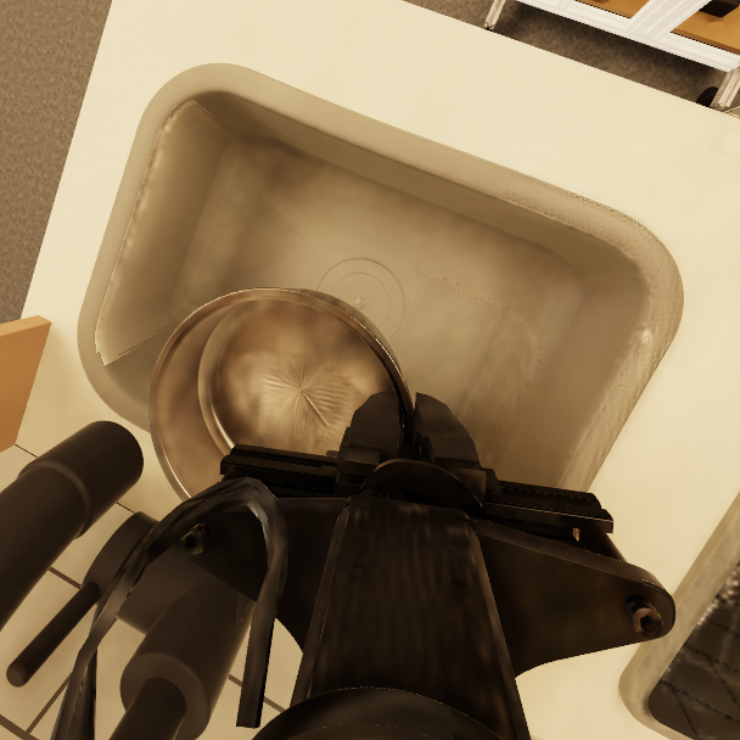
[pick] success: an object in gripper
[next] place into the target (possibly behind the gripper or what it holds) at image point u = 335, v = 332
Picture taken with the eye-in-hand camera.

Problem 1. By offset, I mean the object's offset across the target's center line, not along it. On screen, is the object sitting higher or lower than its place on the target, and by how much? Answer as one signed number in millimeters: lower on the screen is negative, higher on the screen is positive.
-22.7 mm

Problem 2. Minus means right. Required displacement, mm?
-12.7 mm
